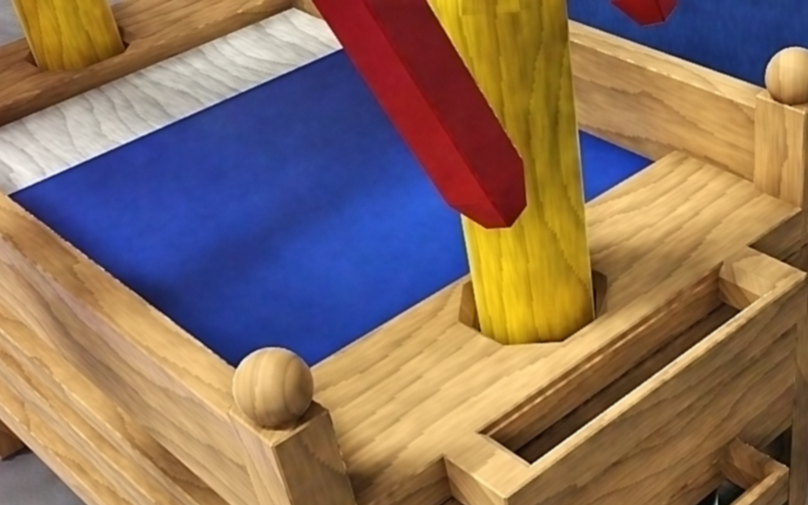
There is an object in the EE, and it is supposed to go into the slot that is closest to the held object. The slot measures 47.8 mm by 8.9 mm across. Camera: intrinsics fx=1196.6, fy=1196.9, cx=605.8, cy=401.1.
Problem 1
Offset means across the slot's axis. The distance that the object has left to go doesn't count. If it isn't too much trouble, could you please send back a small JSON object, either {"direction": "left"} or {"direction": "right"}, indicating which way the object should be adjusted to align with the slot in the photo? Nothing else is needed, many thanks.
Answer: {"direction": "right"}
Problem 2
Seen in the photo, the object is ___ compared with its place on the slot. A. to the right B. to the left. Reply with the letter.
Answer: B
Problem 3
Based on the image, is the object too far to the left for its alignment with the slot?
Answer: Yes
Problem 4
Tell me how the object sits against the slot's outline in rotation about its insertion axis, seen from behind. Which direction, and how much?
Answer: Counterclockwise, 13.9 degrees
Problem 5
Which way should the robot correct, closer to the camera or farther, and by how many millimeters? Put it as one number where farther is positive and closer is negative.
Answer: +1.1 mm
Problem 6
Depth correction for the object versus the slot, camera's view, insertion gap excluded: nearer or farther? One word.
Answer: farther
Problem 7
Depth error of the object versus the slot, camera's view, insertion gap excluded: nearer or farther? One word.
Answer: nearer
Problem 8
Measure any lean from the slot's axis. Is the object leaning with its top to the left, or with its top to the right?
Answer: Top to the left
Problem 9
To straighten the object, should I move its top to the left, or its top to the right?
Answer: Top to the right
